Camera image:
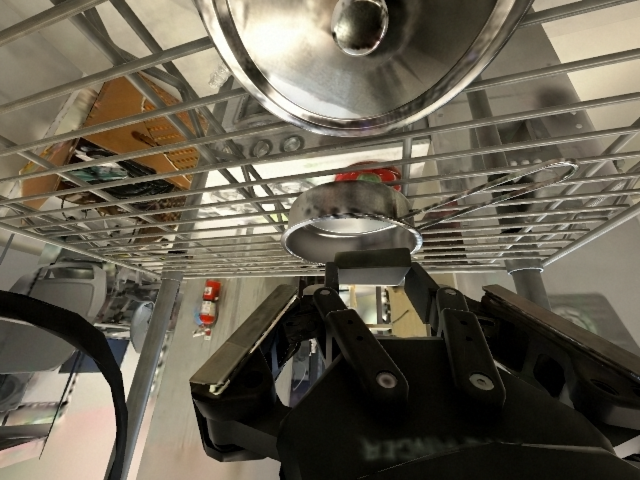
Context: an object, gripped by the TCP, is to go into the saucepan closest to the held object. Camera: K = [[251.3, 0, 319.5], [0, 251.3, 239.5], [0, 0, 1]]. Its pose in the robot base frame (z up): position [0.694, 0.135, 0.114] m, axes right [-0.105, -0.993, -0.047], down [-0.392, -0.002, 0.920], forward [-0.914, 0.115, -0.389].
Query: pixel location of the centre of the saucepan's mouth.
(349, 248)

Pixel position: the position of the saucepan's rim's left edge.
(288, 248)

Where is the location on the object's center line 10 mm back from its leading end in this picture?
(372, 271)

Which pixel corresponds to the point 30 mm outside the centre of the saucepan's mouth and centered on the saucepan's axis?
(349, 289)

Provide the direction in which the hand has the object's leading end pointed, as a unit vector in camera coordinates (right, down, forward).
[0.01, -0.87, 0.48]

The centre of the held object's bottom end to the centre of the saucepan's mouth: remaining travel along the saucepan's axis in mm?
7.9 mm

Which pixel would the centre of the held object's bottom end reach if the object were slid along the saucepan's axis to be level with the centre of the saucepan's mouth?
(370, 247)

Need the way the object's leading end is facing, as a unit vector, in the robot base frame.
[-0.10, 0.05, -0.99]

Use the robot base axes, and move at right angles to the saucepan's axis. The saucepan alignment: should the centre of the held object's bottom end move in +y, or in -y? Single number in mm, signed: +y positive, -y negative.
15.0

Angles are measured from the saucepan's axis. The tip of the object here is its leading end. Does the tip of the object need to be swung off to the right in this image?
Yes.

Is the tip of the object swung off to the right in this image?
No.

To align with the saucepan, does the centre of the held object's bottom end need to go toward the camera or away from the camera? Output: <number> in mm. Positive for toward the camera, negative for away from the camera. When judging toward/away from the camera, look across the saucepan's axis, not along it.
-0.4

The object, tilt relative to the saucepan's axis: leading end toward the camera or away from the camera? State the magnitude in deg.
Away, 6°

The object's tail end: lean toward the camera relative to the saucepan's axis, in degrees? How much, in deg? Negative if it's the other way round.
6

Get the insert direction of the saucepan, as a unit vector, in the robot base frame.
[0.00, 0.00, -1.00]

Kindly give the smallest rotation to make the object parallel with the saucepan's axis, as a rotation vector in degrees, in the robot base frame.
[-3, -6, 0]

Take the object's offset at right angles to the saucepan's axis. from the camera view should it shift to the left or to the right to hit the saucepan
to the left

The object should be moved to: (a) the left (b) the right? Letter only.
a
